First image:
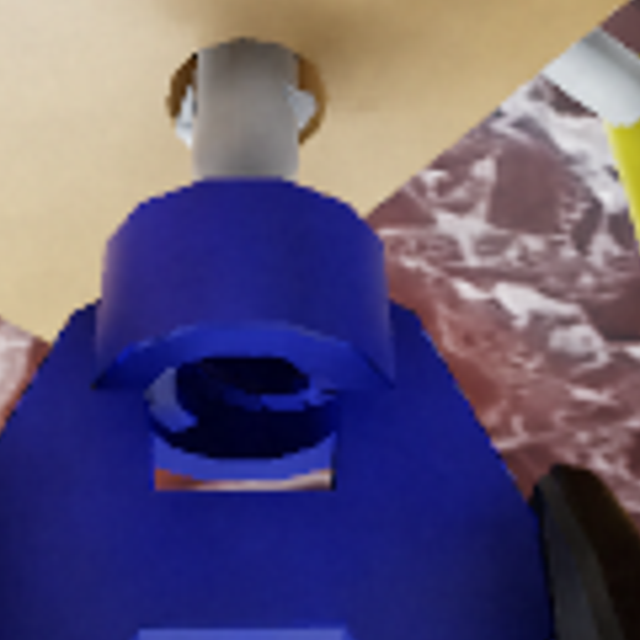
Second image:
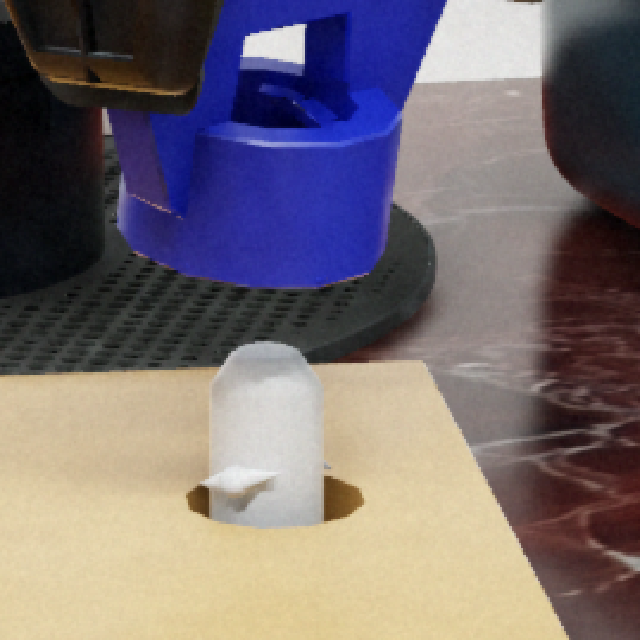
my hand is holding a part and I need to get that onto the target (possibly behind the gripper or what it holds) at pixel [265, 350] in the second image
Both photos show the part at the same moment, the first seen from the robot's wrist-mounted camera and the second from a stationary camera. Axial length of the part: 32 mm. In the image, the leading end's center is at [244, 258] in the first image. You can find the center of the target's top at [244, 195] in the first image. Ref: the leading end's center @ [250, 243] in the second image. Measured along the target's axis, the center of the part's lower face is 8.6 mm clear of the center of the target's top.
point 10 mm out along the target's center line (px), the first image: [242, 289]
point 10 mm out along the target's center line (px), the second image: [265, 230]
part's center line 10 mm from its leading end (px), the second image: [263, 125]
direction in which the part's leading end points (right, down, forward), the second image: [-0.08, 0.90, 0.43]
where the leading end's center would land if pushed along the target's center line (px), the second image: [250, 345]
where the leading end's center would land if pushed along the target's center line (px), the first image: [245, 178]
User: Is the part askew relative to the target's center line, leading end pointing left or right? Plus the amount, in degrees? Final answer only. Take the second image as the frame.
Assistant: 6.4° left
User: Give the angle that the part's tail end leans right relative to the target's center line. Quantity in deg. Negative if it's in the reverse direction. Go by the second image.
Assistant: 6.4
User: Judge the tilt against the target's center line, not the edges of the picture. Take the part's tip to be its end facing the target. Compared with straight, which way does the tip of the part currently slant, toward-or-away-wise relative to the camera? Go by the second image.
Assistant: Away from the camera
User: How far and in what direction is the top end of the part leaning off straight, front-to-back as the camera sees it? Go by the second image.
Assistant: 5.7° toward the camera
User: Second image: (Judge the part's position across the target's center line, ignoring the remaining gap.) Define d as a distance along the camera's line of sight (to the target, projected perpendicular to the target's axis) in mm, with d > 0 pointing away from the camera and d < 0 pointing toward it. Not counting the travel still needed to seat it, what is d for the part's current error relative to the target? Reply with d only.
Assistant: 1.3
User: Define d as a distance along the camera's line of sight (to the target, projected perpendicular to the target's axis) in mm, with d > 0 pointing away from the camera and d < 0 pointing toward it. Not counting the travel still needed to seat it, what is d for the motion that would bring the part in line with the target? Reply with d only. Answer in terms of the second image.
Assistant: -1.3
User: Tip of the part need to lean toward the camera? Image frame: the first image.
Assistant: No
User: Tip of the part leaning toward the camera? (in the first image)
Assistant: Yes
